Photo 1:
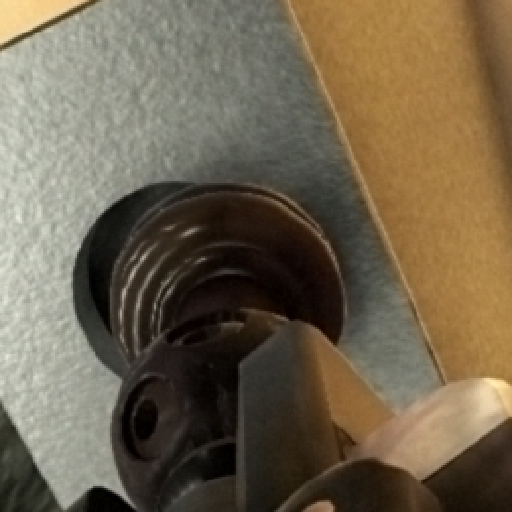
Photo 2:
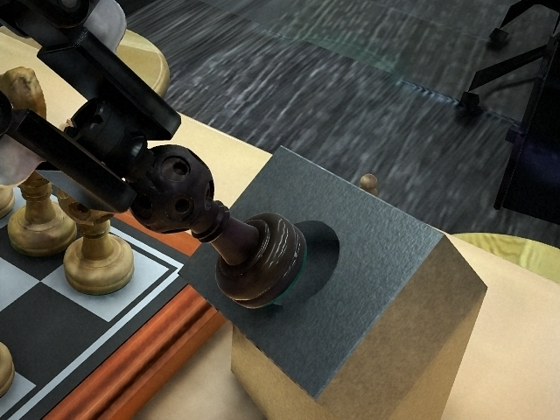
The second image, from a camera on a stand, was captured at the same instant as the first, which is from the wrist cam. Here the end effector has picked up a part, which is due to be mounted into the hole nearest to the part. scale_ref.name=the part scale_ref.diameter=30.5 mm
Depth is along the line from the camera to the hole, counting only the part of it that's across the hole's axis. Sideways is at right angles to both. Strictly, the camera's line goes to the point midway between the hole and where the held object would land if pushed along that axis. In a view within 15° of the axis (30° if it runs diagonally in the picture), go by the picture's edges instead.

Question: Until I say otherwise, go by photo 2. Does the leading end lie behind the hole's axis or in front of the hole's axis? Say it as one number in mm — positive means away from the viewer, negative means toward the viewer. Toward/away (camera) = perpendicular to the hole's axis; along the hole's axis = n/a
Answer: 0.4
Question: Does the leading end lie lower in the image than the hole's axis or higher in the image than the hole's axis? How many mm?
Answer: Lower, 6.9 mm
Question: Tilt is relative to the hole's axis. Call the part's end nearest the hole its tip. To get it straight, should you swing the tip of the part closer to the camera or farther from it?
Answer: farther
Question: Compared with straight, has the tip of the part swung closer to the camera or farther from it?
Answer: closer
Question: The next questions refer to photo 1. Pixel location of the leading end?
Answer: (226, 290)
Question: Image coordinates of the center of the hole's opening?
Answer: (182, 295)
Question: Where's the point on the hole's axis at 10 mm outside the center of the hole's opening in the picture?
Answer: (175, 311)
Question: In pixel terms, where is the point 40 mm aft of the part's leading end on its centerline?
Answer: (235, 414)
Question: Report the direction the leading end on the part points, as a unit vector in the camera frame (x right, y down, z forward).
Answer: [-0.08, -0.51, 0.86]
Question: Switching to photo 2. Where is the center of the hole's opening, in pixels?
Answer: (297, 261)
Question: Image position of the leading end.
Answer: (271, 267)
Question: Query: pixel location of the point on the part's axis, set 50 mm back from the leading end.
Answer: (158, 180)
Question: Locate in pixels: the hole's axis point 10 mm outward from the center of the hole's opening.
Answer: (280, 247)
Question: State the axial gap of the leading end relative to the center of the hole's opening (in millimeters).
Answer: 6.9 mm
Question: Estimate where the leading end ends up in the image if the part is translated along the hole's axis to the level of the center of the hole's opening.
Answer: (282, 277)
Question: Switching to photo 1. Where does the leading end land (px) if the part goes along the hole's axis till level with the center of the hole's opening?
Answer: (229, 279)
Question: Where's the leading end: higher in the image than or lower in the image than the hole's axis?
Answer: Higher
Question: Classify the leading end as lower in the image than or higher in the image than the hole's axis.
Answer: Higher
